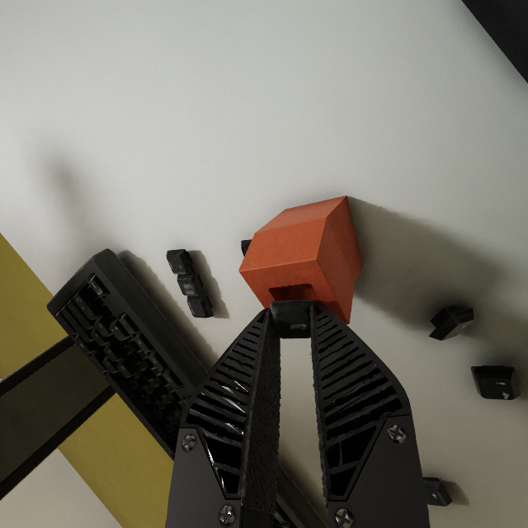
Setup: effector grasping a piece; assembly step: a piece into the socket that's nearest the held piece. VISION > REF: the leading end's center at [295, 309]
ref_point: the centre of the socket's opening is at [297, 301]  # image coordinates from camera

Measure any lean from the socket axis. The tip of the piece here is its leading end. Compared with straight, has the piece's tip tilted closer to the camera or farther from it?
Farther from the camera.

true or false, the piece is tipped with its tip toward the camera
false

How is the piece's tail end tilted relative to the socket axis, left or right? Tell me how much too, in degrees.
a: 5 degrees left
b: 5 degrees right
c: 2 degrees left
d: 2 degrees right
b

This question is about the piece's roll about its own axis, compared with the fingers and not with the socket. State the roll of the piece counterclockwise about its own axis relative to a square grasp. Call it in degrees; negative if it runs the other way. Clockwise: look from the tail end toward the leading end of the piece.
-9

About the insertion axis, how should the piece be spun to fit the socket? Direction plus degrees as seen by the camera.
CCW 14°

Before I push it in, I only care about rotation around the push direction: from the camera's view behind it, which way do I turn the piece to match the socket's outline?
Counterclockwise

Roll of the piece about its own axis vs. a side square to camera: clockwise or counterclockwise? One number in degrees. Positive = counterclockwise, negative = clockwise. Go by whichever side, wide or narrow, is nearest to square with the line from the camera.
13
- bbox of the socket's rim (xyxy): [267, 282, 327, 317]
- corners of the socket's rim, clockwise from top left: [267, 288], [310, 282], [327, 314], [286, 317]
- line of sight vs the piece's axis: 40 degrees
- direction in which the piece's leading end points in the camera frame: [0.16, -0.53, 0.83]
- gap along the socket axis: 4 mm
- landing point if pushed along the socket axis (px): [297, 301]
